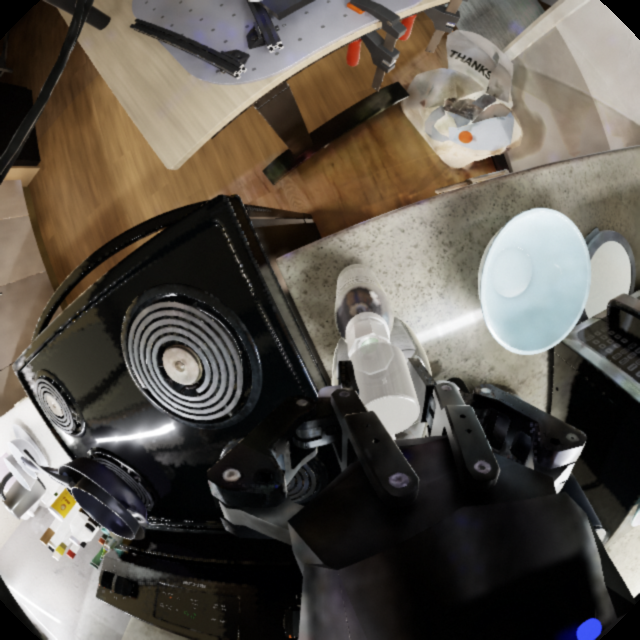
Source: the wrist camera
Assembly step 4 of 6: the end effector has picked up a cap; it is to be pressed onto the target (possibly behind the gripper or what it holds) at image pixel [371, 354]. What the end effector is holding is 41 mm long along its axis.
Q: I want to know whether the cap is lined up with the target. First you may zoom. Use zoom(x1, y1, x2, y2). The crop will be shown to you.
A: zoom(310, 290, 440, 420)
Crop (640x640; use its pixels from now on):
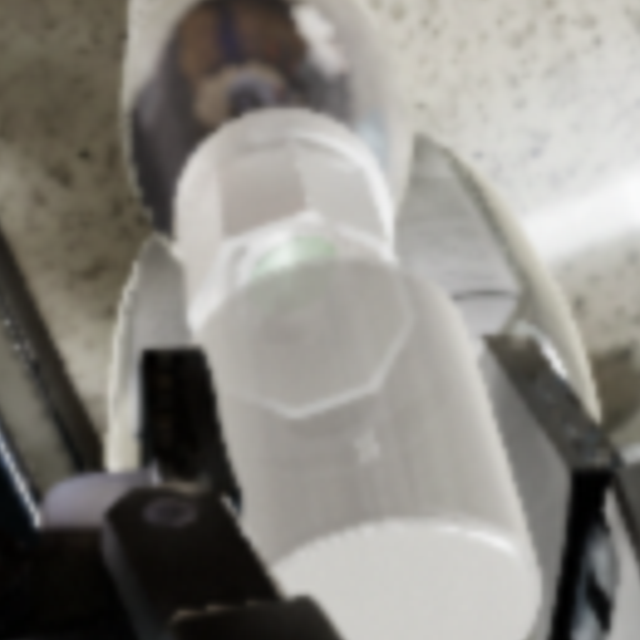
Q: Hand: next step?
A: Tilt the cap's back end 13° toward the camera, pivoting on its leading end. Move the cap 2.2 mm toward the camera. Then push it straight on.
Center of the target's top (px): (302, 317)
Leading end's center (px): (326, 373)
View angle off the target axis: 27°
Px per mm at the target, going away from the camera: 6.9
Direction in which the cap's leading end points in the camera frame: [0.00, -0.52, 0.85]
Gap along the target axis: 11.9 mm
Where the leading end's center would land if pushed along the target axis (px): (317, 329)
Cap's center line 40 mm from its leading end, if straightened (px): (365, 564)
